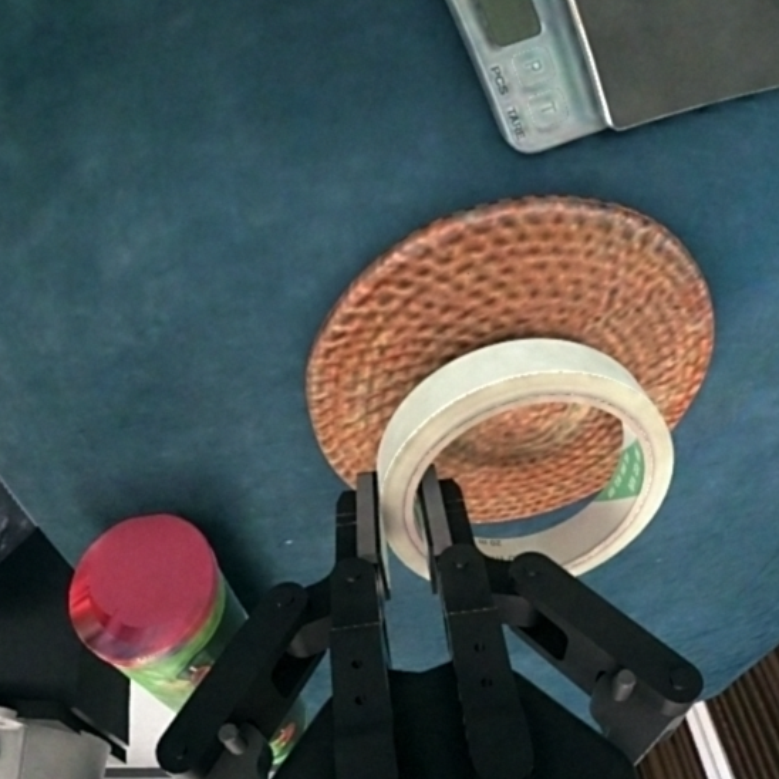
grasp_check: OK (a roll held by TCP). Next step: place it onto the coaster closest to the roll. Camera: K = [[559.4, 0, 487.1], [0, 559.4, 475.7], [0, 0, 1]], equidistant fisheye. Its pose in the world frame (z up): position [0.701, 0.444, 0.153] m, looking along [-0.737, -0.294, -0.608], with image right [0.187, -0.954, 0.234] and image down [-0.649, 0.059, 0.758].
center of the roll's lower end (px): (519, 462)
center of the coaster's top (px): (528, 398)
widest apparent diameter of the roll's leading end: 281 px
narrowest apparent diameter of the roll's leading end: 207 px
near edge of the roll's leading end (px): (471, 349)
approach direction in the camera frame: [-0.23, -0.76, 0.61]
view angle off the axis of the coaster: 47°
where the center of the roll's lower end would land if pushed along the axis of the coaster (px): (501, 411)
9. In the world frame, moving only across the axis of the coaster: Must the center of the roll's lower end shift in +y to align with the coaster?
no
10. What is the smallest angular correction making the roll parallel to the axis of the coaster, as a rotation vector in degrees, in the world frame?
[4, -9, 0]
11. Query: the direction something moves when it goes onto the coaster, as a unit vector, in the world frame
[0.00, 0.00, -1.00]
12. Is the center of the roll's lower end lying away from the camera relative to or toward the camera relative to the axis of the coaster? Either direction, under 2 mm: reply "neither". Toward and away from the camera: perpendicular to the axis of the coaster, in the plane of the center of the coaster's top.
neither
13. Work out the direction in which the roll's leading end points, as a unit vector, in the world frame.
[-0.15, -0.07, -0.99]
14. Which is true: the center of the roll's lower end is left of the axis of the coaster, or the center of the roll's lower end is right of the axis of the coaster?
left
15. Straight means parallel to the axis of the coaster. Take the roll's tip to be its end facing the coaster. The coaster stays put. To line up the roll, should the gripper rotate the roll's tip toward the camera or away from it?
Rotate the tip 10° toward the camera.
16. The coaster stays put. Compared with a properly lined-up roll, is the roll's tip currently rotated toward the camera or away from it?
The tip is rotated 10° away from the camera.
